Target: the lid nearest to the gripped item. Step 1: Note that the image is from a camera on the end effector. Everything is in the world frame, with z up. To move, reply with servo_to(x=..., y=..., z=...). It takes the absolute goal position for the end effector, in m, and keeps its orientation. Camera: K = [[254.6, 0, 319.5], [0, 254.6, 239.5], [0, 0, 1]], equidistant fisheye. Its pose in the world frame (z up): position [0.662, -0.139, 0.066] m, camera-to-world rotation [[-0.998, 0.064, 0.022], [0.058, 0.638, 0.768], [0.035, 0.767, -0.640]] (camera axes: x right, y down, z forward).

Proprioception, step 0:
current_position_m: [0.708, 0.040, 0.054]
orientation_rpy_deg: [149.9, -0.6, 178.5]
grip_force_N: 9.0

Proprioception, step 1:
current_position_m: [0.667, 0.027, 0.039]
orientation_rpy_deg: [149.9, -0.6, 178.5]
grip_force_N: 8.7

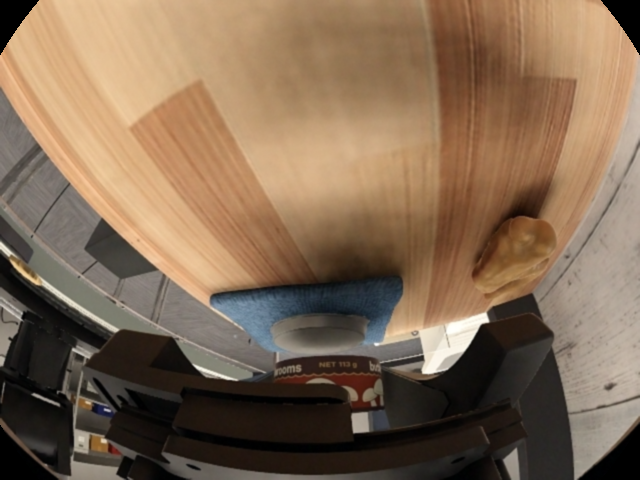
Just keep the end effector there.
servo_to(x=0.667, y=0.027, z=0.039)
